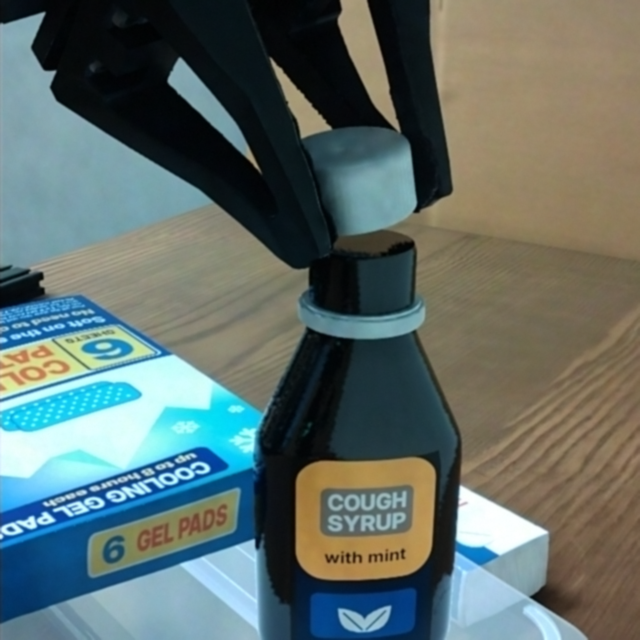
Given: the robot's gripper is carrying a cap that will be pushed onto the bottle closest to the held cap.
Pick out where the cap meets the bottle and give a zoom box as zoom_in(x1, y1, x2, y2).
zoom_in(240, 80, 490, 330)
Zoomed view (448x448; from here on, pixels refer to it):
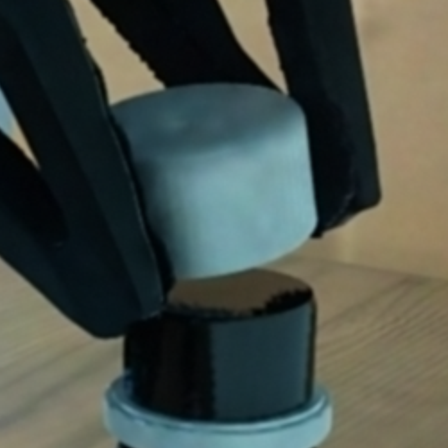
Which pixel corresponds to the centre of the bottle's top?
[220, 289]
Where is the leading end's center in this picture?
[199, 232]
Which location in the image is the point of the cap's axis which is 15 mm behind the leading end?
[186, 122]
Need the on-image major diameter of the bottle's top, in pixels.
194 px
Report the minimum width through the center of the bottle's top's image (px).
54 px
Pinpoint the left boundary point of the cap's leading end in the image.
[84, 244]
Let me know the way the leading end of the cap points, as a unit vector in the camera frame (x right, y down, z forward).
[0.13, 0.88, 0.45]
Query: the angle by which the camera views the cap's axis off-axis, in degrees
68 deg
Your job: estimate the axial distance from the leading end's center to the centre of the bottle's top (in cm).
0.64 cm
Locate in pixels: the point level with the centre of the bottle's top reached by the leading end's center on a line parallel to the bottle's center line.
[198, 280]
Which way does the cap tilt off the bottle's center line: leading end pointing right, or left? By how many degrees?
right, 8 deg
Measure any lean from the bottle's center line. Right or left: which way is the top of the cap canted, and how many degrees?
Left, 8 degrees
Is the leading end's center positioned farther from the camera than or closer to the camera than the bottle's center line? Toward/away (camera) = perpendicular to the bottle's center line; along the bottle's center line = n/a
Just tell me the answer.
farther
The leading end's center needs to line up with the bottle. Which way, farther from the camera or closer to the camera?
closer
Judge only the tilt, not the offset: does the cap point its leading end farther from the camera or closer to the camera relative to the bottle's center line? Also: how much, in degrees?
farther, 7 deg
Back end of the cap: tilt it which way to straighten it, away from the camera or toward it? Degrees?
Away from the camera, 7°
